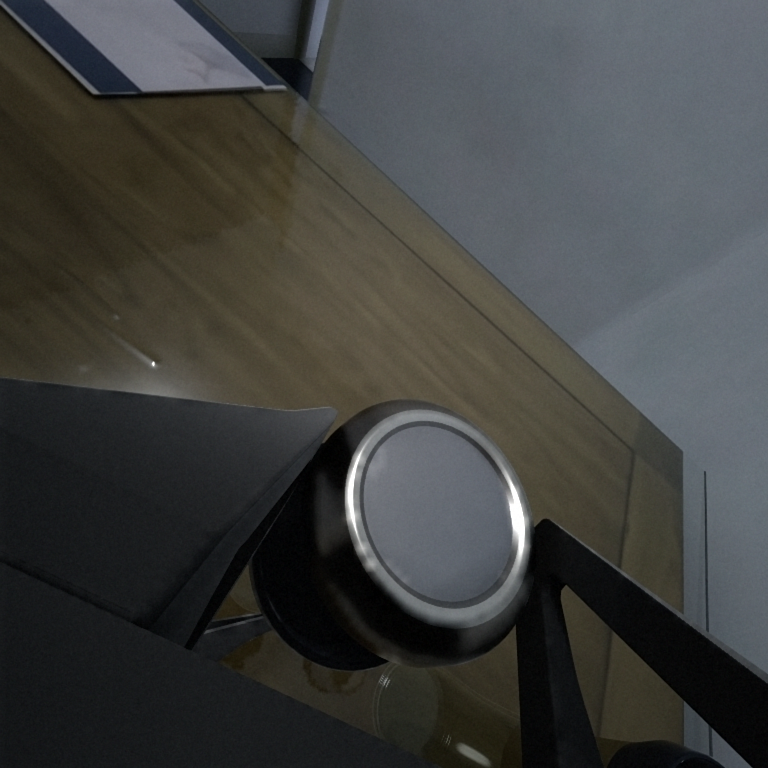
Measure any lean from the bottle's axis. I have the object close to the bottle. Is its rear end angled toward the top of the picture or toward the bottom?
Top
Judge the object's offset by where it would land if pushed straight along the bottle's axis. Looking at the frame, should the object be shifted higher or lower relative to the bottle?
Lower
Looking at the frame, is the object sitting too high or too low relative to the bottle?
Too high
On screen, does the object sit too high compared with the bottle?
Yes
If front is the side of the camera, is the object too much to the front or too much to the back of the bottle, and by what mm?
Too much to the back, 11.7 mm.
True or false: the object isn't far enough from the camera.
False
